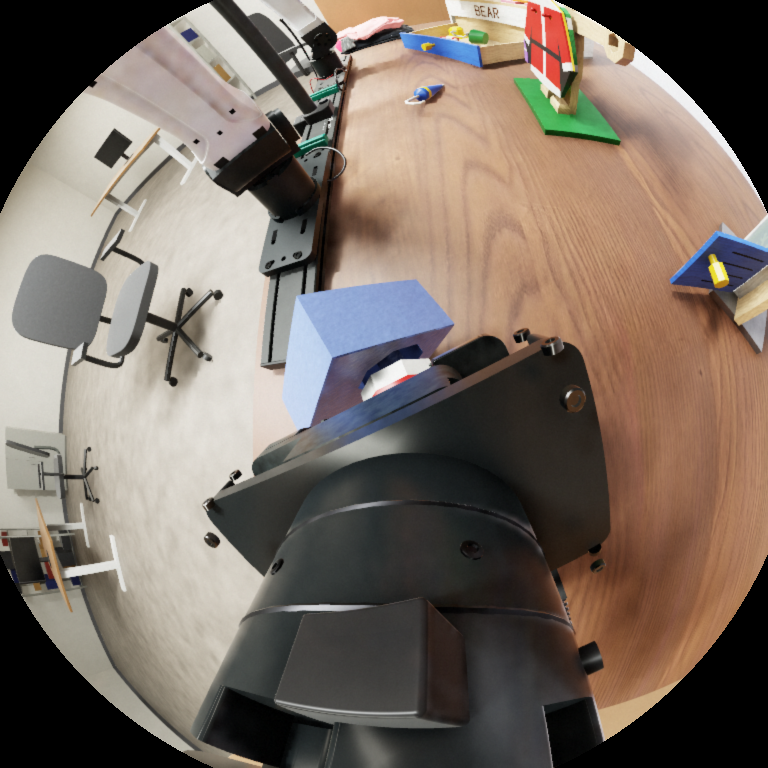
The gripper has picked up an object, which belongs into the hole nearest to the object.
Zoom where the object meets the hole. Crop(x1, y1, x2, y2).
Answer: crop(320, 280, 470, 430)
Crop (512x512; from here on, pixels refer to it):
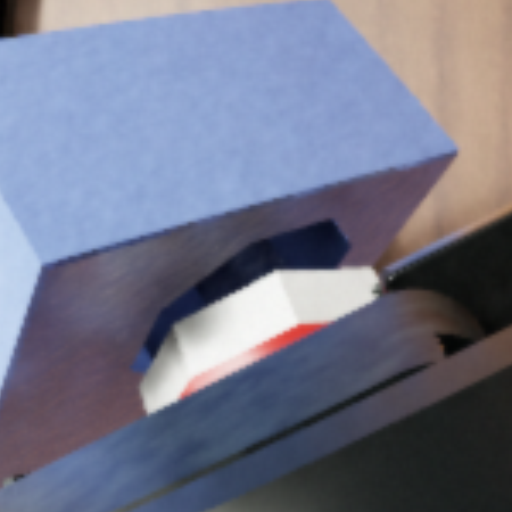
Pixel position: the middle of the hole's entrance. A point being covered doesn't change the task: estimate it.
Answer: (244, 305)
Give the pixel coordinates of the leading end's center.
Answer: (270, 346)
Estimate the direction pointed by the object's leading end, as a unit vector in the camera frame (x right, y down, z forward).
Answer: [-0.31, -0.83, 0.46]
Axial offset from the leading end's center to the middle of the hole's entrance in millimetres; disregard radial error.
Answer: 11.5 mm
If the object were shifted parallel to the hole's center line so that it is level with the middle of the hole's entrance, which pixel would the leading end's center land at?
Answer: (232, 289)
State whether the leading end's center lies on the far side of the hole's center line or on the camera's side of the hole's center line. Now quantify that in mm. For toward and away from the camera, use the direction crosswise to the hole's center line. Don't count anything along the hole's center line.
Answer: 9.7 mm to the camera's side
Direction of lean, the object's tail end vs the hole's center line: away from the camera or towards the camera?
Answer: towards
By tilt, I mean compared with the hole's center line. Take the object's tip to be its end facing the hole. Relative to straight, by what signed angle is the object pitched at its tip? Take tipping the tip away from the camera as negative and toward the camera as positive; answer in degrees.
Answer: -10°
